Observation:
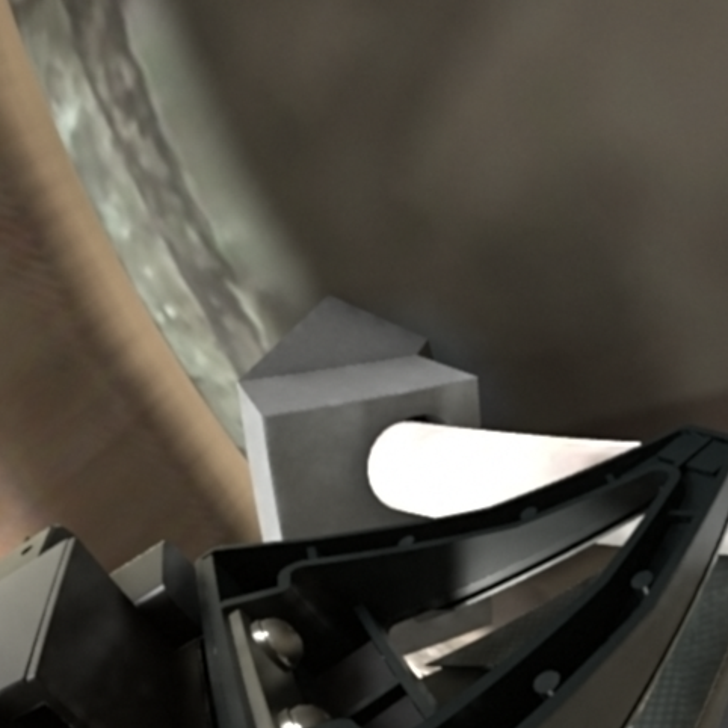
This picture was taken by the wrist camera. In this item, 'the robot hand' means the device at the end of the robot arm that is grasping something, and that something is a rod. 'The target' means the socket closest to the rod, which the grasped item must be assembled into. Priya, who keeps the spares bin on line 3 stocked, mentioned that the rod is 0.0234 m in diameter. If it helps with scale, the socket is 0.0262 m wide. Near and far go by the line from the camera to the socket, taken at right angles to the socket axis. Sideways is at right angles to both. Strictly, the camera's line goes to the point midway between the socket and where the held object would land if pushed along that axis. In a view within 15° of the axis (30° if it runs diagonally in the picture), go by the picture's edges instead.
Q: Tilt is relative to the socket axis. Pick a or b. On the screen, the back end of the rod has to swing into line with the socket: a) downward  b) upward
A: a

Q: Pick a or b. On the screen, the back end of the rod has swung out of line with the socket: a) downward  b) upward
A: b

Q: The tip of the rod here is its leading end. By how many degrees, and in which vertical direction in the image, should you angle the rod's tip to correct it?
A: 15° up

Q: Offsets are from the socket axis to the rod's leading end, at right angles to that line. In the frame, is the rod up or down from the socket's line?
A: It's down from the line in the frame.

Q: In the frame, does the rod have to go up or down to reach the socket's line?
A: It has to go up in the frame.

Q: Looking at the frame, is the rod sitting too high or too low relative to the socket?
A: Too low

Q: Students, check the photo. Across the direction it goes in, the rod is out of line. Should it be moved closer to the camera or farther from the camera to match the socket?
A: Farther
